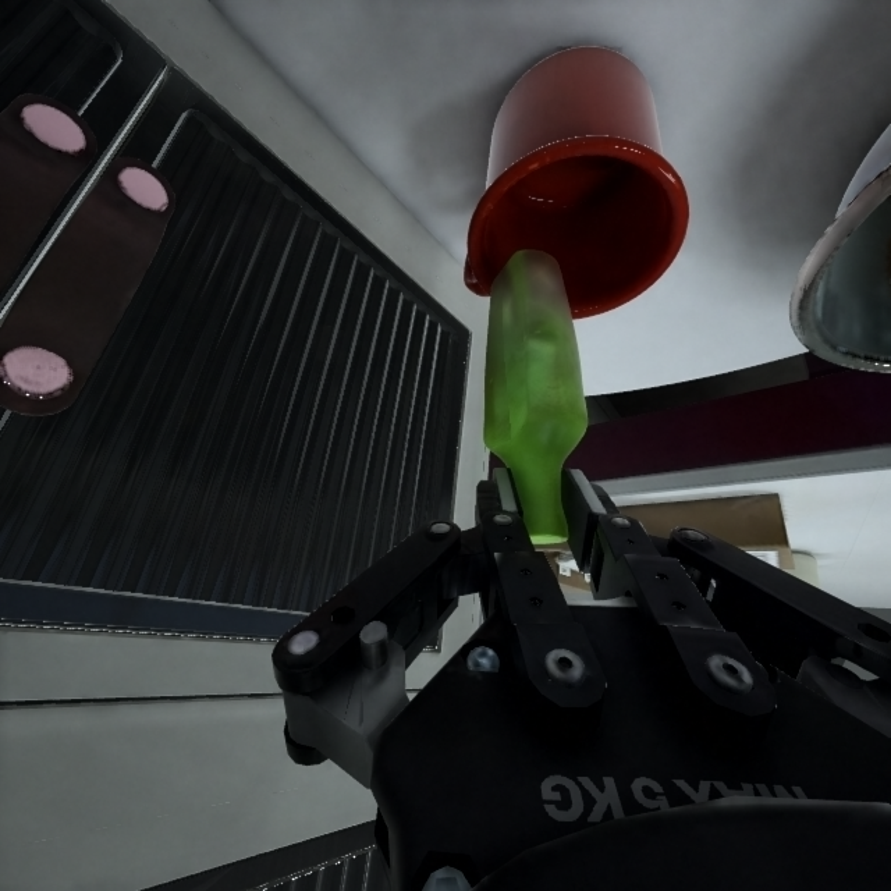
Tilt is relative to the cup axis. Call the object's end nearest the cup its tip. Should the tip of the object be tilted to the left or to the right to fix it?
The tip should be tilted to the right.
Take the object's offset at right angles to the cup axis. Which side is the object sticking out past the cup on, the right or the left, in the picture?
left
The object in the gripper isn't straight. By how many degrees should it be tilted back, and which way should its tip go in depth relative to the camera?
4°, tip away from the camera
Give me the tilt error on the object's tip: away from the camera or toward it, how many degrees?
Toward the camera, 4°
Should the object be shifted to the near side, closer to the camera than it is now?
Yes
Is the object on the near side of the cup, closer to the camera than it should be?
No
